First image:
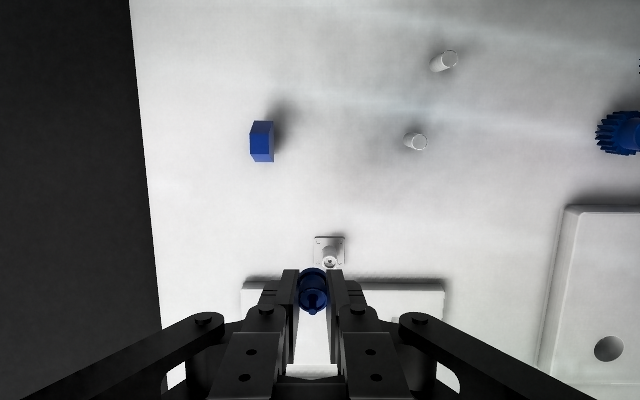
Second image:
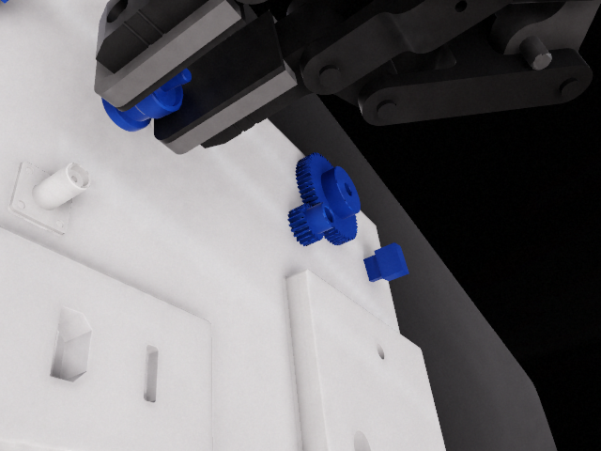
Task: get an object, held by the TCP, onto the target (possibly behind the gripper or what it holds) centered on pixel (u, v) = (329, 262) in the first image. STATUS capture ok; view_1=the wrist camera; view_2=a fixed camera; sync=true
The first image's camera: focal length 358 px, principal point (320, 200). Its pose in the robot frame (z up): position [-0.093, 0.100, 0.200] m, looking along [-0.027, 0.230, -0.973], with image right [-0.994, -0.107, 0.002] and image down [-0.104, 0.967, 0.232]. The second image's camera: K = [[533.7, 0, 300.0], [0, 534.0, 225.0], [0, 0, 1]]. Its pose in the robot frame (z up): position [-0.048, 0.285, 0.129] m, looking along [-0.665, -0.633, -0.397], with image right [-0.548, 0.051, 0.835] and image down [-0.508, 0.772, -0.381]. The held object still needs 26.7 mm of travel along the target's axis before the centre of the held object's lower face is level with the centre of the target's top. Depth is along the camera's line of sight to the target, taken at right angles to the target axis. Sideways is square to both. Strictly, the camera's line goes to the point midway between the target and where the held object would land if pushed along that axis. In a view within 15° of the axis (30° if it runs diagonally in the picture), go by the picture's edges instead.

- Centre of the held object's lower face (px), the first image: (312, 280)
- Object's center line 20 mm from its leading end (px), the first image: (312, 309)
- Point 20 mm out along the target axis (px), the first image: (331, 279)
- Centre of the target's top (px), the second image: (79, 175)
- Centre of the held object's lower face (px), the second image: (123, 105)
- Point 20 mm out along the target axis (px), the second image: (129, 144)
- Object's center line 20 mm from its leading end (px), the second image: (182, 76)
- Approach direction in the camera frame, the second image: [-0.84, 0.38, 0.40]
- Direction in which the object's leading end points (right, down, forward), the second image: [-0.85, 0.23, 0.47]
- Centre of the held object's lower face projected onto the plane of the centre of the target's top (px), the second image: (54, 151)
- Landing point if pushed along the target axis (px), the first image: (313, 257)

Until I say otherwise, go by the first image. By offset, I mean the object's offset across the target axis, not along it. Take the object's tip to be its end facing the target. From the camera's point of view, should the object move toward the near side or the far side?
Toward the far side.

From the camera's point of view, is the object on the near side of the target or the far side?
The near side.

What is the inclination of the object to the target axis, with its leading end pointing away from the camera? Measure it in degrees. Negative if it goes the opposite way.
-9.5

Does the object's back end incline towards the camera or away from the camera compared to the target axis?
Away

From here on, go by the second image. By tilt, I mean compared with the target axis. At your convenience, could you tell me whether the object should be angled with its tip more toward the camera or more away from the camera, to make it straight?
Toward

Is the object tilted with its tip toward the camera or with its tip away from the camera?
It's tilted 7.6° with its tip away from the camera.
